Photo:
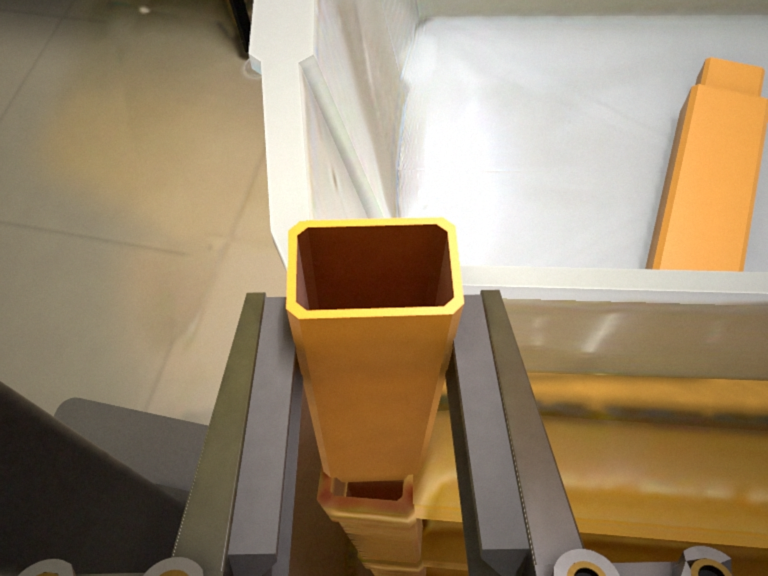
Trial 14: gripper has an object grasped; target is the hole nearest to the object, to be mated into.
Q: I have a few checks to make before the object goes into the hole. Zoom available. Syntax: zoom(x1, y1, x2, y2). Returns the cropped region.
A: zoom(280, 340, 470, 530)
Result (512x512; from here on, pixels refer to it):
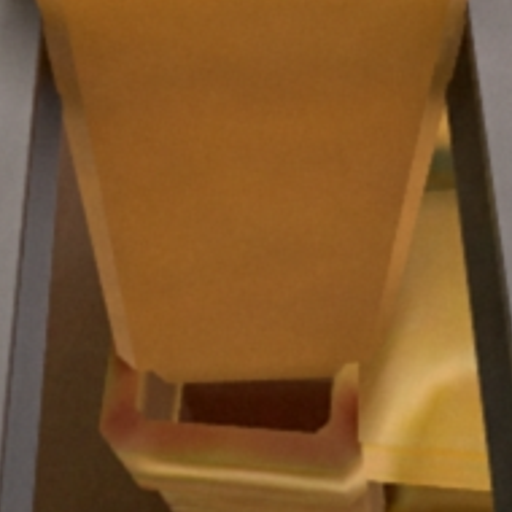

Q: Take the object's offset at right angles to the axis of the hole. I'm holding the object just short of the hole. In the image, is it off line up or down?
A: up

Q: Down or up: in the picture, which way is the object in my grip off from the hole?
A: up

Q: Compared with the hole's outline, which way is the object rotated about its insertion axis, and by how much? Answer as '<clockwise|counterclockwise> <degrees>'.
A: counterclockwise 8

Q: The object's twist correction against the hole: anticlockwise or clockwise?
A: The twist correction is clockwise.

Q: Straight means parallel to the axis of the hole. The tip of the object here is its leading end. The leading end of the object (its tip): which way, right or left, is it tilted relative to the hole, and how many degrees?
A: Left, 5°

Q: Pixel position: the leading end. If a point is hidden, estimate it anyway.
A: [248, 321]

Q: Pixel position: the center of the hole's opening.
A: [237, 364]

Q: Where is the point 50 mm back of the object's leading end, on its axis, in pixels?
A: [249, 203]

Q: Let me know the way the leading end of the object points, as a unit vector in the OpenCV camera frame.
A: [-0.02, 0.48, 0.88]

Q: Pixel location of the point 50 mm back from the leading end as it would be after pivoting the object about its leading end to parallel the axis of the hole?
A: [214, 206]

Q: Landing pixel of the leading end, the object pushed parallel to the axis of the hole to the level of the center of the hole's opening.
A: [252, 333]

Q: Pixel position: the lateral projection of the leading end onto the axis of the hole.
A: [233, 353]
